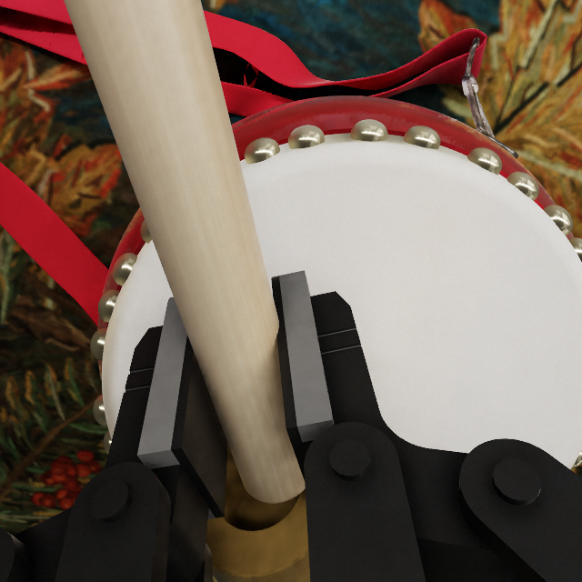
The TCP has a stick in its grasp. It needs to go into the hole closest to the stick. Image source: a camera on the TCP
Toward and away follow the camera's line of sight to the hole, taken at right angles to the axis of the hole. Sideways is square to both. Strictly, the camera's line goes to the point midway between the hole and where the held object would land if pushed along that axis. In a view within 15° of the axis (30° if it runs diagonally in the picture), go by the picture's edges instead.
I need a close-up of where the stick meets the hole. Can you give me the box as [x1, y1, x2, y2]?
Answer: [80, 232, 430, 582]
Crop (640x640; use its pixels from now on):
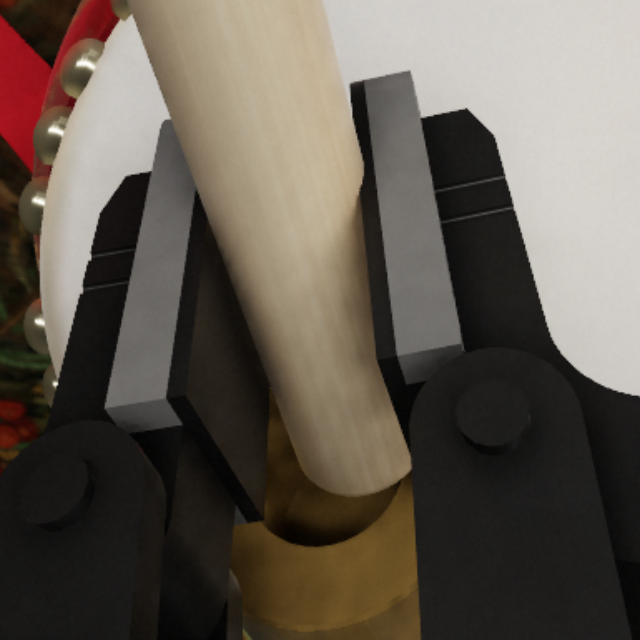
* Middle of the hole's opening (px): (324, 462)
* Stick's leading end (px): (364, 445)
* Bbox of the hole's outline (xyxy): [245, 389, 404, 546]
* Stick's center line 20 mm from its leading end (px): (324, 314)
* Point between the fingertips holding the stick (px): (311, 196)
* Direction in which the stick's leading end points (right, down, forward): [0.20, 0.86, 0.47]
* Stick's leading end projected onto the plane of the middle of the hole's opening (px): (368, 456)

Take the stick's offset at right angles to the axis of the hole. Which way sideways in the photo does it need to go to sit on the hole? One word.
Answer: left

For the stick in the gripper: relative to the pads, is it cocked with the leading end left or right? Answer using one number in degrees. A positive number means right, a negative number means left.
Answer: 0

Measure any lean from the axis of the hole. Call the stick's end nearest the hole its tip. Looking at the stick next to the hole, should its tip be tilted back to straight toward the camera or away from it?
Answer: Its tip should be tilted back away from the camera.

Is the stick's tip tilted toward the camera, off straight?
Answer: Yes.
